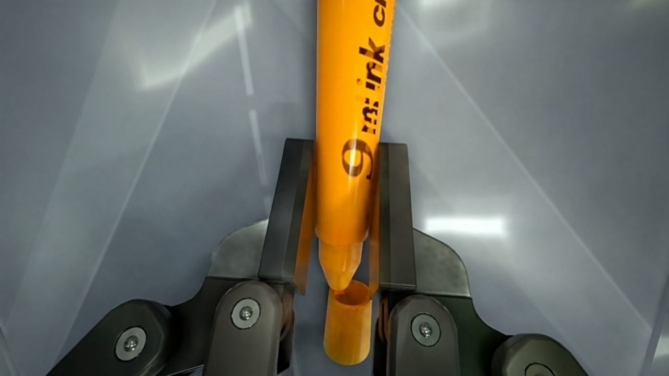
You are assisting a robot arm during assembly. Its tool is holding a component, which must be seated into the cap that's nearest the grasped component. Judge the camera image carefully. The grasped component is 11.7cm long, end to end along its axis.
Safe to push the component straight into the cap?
No. Tilt the component's tail end 5 degrees away from the camera, pivoting on its leading end. Move the component 4.2 mm right and 3.5 mm away from the camera. Then guide it straight in.
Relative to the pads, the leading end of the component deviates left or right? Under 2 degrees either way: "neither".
neither
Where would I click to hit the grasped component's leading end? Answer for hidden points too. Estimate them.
(338, 294)
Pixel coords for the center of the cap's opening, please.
(350, 292)
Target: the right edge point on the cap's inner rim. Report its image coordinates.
(369, 294)
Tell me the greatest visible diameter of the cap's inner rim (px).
37
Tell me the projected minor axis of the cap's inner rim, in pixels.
24
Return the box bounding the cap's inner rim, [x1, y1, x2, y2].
[332, 280, 369, 305]
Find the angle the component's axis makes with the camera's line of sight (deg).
46
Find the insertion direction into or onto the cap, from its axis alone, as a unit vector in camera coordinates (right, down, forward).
[-0.05, 0.95, 0.30]
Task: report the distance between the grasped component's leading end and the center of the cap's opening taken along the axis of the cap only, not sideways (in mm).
1.6
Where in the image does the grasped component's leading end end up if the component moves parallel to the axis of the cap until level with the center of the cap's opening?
(338, 297)
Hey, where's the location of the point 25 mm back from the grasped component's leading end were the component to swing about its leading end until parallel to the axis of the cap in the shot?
(342, 230)
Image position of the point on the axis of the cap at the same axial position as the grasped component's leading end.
(350, 288)
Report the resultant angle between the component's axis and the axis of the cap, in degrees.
5
